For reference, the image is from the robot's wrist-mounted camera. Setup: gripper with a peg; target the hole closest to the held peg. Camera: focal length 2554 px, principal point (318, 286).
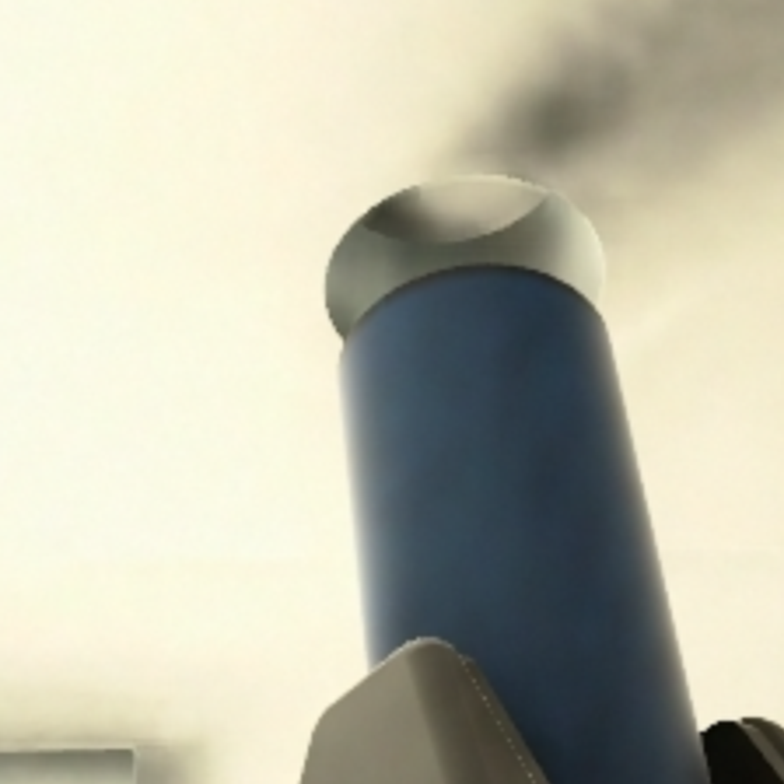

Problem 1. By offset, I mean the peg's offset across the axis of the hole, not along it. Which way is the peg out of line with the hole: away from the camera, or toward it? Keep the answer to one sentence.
It is out of line toward the camera.
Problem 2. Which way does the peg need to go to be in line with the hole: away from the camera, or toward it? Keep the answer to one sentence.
It needs to go away from the camera.
